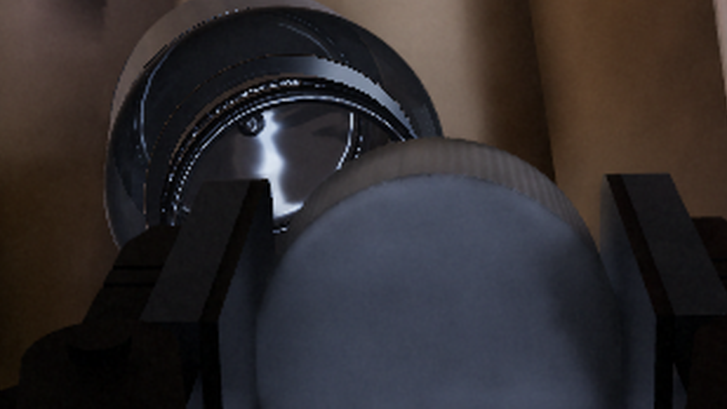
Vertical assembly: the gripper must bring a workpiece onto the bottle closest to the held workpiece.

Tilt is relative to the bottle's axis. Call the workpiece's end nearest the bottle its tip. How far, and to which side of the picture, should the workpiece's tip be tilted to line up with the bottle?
12° to the left
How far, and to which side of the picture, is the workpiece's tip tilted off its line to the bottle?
12° to the right
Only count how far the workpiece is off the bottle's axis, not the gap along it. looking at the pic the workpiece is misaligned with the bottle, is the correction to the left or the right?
to the left
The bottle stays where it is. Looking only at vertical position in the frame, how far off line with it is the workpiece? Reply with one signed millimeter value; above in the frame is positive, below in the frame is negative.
-6 mm
